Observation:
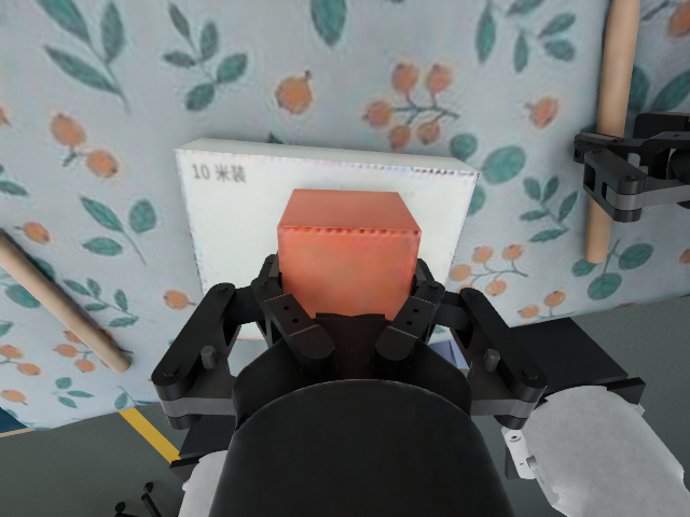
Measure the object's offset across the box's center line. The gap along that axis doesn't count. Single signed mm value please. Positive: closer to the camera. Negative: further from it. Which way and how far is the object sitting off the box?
30
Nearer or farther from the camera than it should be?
nearer
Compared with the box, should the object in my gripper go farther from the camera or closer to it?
It should go farther from the camera.
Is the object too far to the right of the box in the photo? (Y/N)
Y
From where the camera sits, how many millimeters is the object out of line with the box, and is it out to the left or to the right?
15 mm, to the right
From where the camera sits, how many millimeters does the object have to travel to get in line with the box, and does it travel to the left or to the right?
15 mm, to the left
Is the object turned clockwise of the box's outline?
No.
